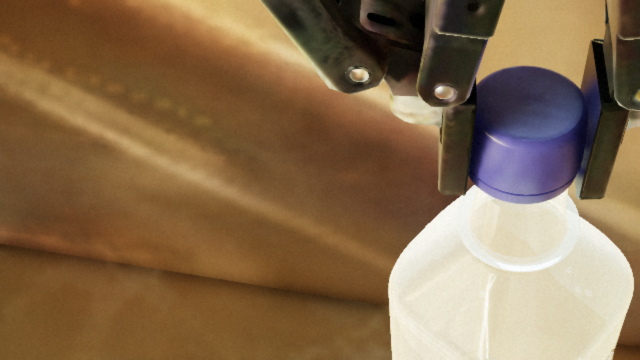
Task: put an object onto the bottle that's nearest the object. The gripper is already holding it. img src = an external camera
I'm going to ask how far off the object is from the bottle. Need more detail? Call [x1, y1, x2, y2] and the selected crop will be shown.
[420, 30, 610, 220]
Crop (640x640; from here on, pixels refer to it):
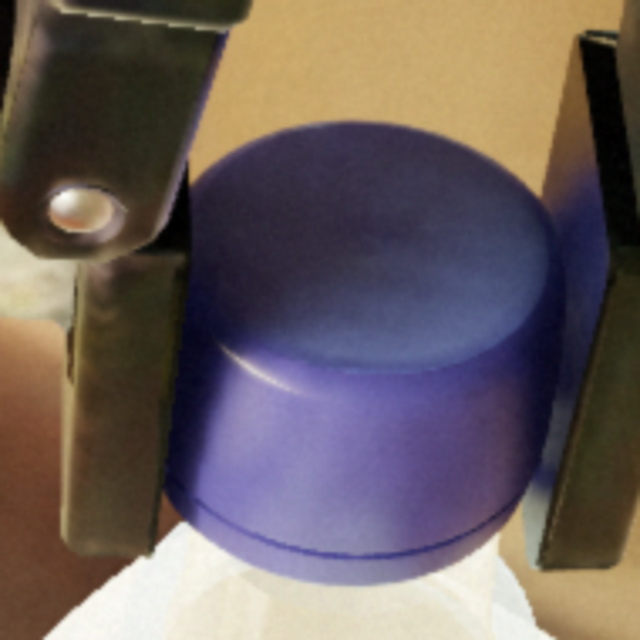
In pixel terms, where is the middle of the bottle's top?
[347, 495]
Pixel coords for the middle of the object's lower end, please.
[335, 445]
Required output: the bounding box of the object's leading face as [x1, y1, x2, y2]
[144, 306, 530, 595]
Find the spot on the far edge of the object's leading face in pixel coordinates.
[353, 308]
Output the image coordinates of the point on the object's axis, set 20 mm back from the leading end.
[364, 262]
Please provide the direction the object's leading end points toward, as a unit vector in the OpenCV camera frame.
[0.07, 0.64, 0.77]
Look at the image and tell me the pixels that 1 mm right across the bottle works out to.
13.3
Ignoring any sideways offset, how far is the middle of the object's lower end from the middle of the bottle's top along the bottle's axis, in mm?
3 mm
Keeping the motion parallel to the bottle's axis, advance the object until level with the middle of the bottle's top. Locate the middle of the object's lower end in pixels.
[333, 467]
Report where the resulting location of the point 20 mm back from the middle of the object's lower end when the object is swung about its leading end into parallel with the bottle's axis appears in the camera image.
[358, 264]
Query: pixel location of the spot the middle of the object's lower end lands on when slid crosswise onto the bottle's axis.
[350, 473]
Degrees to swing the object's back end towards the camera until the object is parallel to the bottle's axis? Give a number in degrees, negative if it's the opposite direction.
1
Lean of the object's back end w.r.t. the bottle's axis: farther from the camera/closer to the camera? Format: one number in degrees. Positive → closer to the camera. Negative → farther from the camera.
-1
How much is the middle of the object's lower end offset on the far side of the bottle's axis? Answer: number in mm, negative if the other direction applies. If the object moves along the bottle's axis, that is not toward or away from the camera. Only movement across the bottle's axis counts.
3
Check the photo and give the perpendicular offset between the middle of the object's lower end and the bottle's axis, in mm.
3 mm
